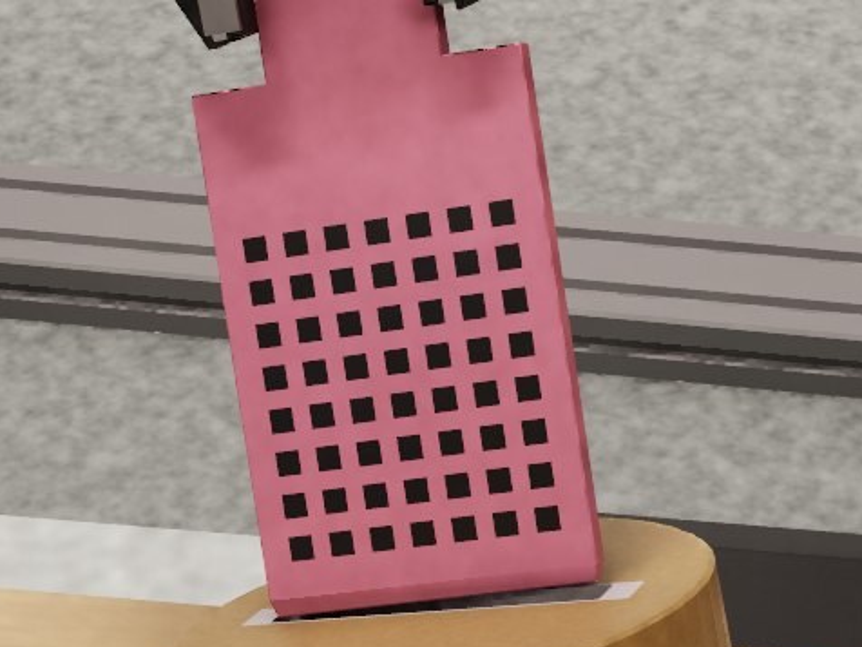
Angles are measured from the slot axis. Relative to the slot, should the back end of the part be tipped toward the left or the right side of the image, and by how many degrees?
Toward the left side, 2.9 degrees
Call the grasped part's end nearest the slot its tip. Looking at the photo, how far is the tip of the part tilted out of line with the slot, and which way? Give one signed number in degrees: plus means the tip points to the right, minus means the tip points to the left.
-2.9°
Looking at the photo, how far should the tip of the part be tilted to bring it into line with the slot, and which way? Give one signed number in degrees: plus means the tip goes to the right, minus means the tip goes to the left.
2.9°
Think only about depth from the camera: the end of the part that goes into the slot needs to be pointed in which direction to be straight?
Away from the camera
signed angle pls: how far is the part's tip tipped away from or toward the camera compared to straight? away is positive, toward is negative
-9.1°
